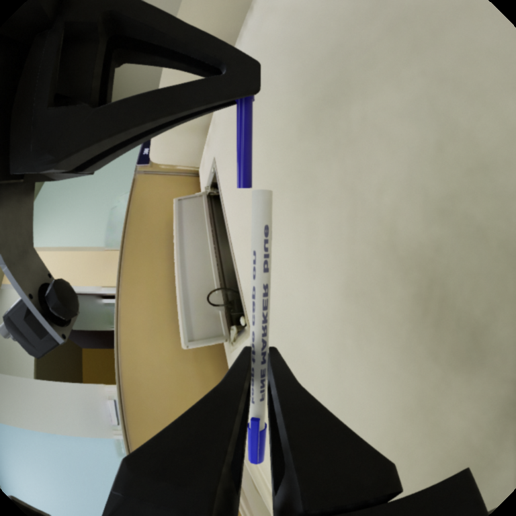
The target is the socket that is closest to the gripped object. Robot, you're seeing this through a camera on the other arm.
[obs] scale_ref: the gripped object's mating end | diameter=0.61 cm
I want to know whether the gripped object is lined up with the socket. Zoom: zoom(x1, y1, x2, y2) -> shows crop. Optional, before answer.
zoom(190, 100, 310, 220)
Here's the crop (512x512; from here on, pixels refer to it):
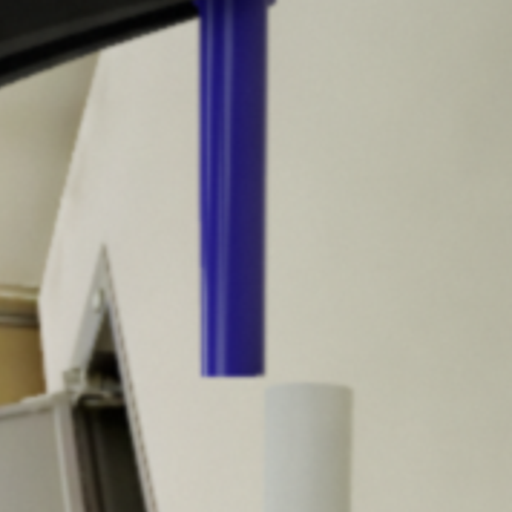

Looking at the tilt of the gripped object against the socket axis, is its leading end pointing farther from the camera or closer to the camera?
Farther

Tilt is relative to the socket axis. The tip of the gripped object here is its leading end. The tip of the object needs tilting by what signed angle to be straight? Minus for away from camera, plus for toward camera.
+11°

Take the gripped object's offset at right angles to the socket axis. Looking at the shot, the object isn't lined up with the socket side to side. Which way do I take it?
Right

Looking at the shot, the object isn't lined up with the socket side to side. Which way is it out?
Left
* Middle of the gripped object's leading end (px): (233,375)
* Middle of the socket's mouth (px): (309,389)
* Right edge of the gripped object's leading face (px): (266,375)
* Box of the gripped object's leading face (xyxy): [201, 375, 265, 376]
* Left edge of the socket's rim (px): (272,389)
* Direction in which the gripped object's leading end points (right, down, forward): [0.00, 0.95, 0.32]
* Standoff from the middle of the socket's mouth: 1.2 mm
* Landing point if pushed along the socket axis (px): (233,388)
